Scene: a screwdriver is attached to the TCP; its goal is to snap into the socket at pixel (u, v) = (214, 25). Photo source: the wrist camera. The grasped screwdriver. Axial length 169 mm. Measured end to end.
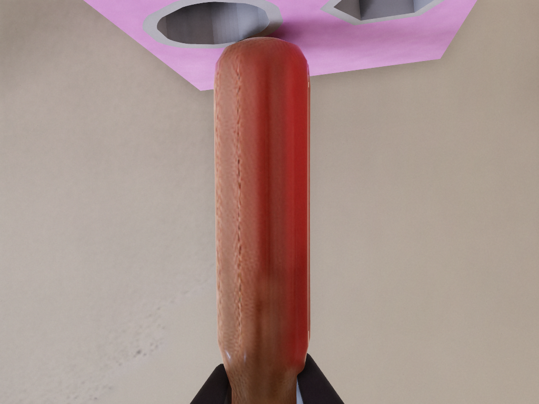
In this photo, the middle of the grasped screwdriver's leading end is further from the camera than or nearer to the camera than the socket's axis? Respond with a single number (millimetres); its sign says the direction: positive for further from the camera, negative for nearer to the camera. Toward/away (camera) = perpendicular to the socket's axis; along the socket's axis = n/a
6.4
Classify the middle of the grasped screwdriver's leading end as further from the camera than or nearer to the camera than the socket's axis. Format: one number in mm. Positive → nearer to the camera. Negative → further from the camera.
-6.4
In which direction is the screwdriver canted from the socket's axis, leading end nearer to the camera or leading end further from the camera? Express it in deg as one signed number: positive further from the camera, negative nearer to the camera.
-6
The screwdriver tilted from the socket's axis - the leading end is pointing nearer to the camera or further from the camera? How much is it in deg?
nearer, 6 degrees
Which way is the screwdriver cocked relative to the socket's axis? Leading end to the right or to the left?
right
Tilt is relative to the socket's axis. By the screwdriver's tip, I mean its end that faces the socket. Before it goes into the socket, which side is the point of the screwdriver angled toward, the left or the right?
It's angled toward the right.
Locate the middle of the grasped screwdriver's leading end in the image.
[262, 39]
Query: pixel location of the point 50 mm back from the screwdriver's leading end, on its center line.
[264, 304]
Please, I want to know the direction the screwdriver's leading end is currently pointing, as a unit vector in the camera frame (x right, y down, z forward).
[-0.01, -1.00, -0.07]
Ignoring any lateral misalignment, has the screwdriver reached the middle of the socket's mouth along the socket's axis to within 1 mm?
yes
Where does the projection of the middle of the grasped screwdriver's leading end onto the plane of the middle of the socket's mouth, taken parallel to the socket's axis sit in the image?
[261, 34]
